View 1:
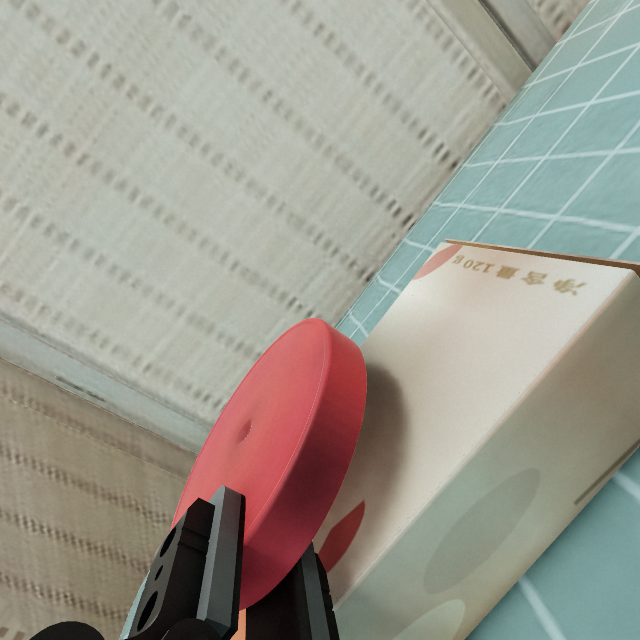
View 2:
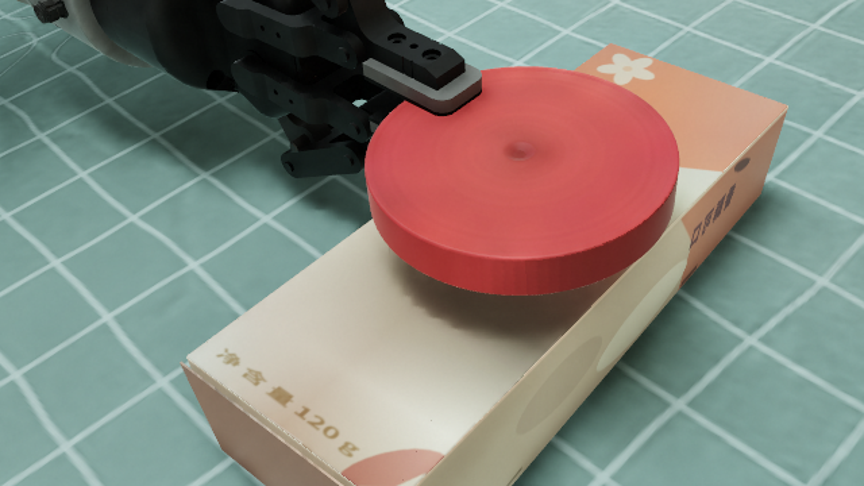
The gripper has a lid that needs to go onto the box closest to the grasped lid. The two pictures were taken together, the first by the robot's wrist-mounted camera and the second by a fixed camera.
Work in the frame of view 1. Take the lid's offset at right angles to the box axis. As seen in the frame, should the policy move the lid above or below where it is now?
Below

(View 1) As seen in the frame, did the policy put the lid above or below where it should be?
Above
